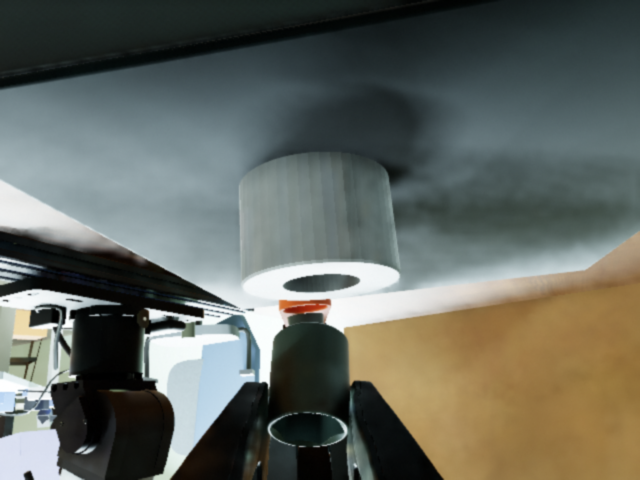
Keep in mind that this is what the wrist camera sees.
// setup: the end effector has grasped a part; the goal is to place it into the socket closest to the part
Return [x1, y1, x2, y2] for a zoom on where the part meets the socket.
[170, 240, 410, 480]
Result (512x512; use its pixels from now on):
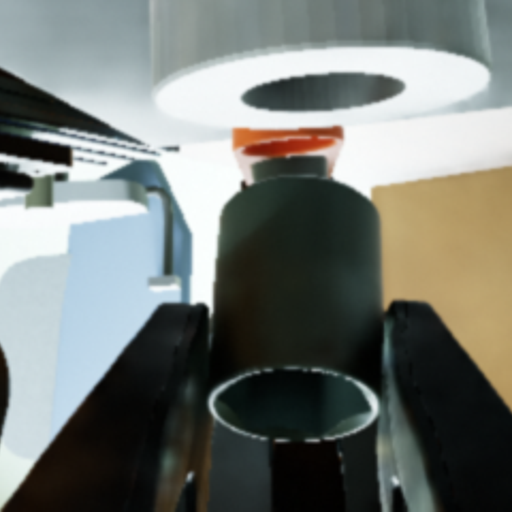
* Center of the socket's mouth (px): (323, 93)
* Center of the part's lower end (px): (300, 218)
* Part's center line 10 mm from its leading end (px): (297, 310)
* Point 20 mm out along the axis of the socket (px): (337, 280)
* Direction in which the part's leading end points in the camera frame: [0.01, -0.71, 0.70]
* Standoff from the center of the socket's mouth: 14 mm
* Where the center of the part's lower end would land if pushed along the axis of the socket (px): (291, 80)
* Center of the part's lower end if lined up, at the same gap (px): (333, 224)
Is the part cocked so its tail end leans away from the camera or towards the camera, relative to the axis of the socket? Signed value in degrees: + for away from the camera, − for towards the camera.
-26
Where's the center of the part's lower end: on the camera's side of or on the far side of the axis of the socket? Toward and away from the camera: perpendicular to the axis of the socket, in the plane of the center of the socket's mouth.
Camera's side
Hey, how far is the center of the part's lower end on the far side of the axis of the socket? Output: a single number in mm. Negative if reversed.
-7
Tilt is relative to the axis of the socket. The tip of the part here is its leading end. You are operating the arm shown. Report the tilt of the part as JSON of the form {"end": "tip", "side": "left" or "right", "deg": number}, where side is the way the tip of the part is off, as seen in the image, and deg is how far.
{"end": "tip", "side": "right", "deg": 4}
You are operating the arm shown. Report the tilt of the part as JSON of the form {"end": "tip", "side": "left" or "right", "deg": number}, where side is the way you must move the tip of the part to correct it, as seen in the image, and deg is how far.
{"end": "tip", "side": "left", "deg": 4}
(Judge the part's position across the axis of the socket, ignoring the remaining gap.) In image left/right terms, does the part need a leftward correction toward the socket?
No
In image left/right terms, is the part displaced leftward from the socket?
Yes
